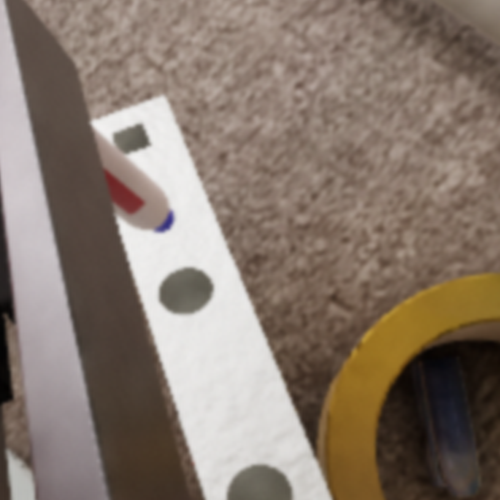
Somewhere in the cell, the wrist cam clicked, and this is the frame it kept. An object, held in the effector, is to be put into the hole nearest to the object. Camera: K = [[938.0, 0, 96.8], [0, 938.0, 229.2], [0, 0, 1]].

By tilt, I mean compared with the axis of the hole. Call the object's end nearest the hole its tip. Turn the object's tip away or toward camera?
toward
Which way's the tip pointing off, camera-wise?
Away from the camera.
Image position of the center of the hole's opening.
(185, 291)
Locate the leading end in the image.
(162, 220)
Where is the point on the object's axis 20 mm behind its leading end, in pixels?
(128, 192)
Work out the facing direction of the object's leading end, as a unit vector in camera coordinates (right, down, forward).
[0.41, 0.27, 0.87]
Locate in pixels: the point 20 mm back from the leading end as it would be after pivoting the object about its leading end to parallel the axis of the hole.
(143, 163)
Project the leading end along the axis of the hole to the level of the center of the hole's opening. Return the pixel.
(186, 291)
